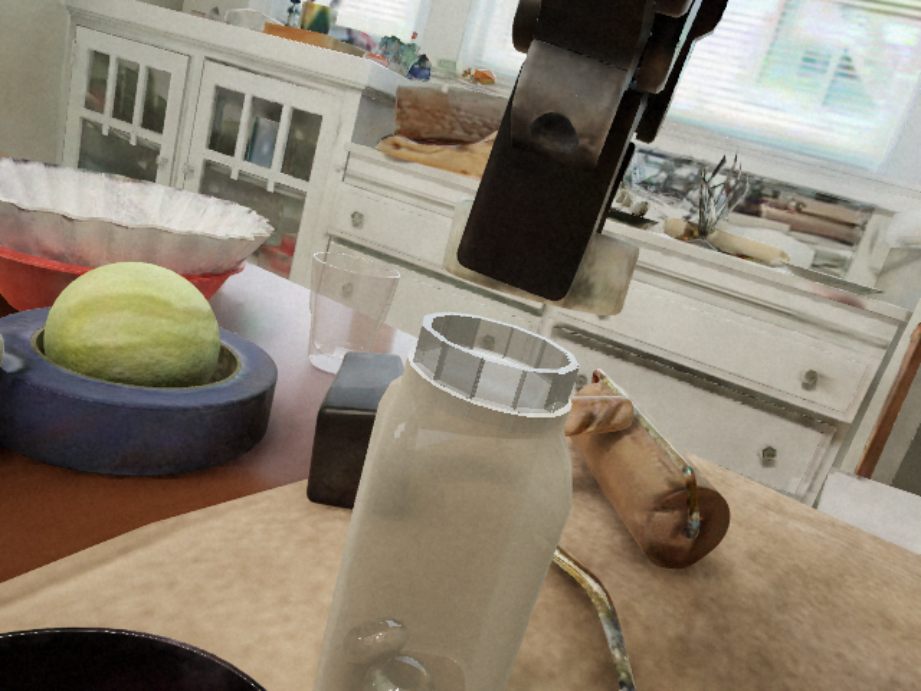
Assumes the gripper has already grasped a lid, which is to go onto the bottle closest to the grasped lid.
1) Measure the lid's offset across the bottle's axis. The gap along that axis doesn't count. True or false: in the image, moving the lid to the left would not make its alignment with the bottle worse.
True
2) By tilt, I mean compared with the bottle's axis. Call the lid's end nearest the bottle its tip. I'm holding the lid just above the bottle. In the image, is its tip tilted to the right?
Yes
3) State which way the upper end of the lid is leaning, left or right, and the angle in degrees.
Left, 2 degrees
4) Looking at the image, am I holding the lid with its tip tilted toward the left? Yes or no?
No
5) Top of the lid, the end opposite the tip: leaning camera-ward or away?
Away
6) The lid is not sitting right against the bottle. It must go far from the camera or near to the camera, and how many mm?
Near to the camera, by 6 mm.
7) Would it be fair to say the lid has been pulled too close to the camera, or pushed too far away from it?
pushed
